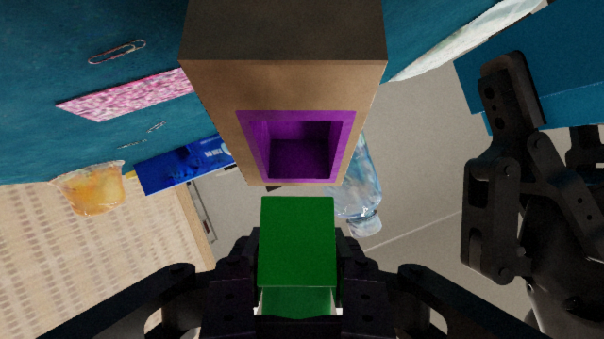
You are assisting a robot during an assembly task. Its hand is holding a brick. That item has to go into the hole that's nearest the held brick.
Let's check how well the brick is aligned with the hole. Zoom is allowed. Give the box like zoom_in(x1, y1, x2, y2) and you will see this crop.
zoom_in(130, 40, 420, 330)
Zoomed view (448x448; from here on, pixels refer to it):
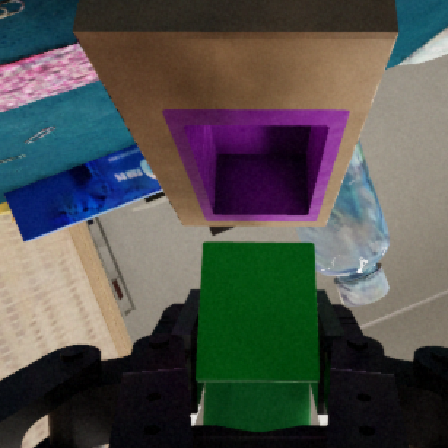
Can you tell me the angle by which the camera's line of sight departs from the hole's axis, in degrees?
66°
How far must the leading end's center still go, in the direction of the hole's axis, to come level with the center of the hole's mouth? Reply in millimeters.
23.1 mm
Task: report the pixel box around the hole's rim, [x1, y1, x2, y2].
[183, 125, 330, 215]
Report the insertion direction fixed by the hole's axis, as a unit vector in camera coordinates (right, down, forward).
[0.01, -0.93, 0.36]
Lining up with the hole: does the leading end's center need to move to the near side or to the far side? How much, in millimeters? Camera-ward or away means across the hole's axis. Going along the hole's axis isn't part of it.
near side, 20.5 mm
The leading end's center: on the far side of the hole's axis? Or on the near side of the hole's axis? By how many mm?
far side, 20.5 mm
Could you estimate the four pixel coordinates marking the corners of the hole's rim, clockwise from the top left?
[183, 125], [330, 125], [308, 215], [213, 214]
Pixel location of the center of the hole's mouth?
[259, 179]
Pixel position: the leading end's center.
[258, 267]
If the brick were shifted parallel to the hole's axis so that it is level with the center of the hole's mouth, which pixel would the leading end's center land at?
[259, 202]
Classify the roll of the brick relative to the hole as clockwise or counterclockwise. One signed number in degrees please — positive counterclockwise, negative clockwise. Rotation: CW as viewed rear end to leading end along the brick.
-2
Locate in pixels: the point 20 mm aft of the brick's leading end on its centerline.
[257, 328]
